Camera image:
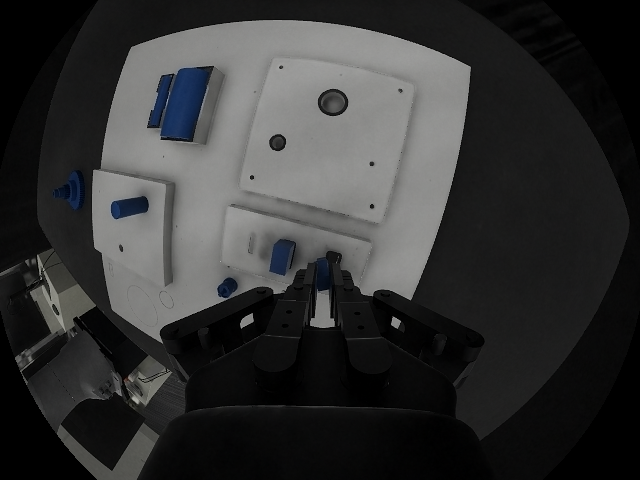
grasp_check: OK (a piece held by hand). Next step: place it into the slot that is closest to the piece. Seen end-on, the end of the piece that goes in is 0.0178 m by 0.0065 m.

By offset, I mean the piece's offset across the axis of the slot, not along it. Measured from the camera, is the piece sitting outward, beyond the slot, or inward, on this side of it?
Outward
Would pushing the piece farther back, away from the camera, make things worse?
Yes
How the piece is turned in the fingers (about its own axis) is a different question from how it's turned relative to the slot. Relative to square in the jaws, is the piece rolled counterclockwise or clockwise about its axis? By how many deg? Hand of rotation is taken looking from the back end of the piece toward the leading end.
counterclockwise, 14°
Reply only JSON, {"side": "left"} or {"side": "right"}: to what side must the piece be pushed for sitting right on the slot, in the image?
{"side": "right"}
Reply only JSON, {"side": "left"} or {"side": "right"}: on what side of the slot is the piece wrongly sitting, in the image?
{"side": "left"}
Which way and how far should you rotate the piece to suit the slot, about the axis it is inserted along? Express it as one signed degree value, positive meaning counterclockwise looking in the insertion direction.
-27°
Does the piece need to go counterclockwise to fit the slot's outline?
No
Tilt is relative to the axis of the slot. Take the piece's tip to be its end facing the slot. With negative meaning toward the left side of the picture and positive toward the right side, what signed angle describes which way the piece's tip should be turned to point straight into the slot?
+4°
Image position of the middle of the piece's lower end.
(323, 268)
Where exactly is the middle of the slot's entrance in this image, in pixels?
(331, 266)
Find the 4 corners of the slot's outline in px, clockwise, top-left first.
(329, 253), (339, 256), (332, 278), (323, 276)
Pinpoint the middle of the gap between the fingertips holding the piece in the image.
(323, 280)
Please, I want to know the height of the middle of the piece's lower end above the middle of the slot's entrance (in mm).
2.8 mm
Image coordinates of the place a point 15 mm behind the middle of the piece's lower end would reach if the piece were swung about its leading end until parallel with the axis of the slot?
(321, 276)
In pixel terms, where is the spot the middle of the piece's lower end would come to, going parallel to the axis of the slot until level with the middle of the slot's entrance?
(324, 267)
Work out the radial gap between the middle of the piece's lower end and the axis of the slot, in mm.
5.4 mm
